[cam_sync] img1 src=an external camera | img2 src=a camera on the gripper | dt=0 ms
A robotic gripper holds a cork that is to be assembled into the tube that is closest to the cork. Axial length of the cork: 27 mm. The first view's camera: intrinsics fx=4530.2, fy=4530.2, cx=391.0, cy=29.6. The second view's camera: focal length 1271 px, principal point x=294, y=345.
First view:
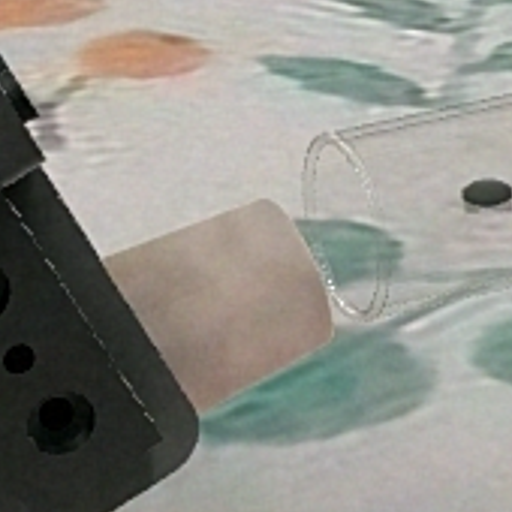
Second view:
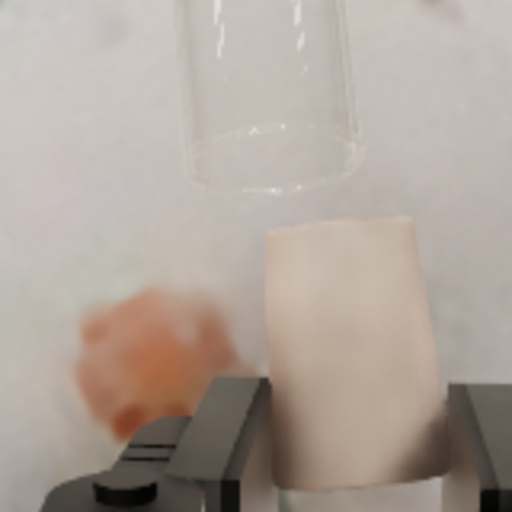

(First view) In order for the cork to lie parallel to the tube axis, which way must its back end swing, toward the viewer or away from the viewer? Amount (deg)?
Toward, 6°

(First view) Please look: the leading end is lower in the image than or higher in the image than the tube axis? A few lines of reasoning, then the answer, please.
Leading end at x=298, y=268, tube at x=340, y=228
Gap along the axis ≈ 7.3 mm
Pushed straight in, it lands at x=365, y=253
Its miss has a component of 30.1 px toward the bottom of the picture
Scale that way ≈ 9.98 px/mm
Offset = 30.1 / 9.98 = 3.0 mm
Answer: Lower

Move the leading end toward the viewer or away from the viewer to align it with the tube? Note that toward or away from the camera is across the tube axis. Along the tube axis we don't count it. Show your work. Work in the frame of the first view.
The first view: leading end at x=298, y=268, tube at x=340, y=228
The second view: leading end at x=338, y=225, tube at x=273, y=166
Let g be the gap along the axis, d the offset away from the first view's camera, and s the offset downward in the first view
s ≈ 3.0 mm
In the first view it looks 4.9 mm out along the axis: 0.93 g + 0.36 d = 4.9
In the second view it looks 6.2 mm across the axis (right is positive): -0.89 d + 0.46 s = 6.2
Solving: g = 7.4 mm, d = -5.4 mm
Answer: Away
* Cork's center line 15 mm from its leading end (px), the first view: x=164, y=331
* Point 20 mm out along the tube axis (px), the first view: x=156, y=269
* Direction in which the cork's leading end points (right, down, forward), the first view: [0.88, -0.39, 0.28]
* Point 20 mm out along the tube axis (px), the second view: x=291, y=347
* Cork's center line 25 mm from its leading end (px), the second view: x=361, y=459
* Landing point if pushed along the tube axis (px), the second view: x=331, y=161
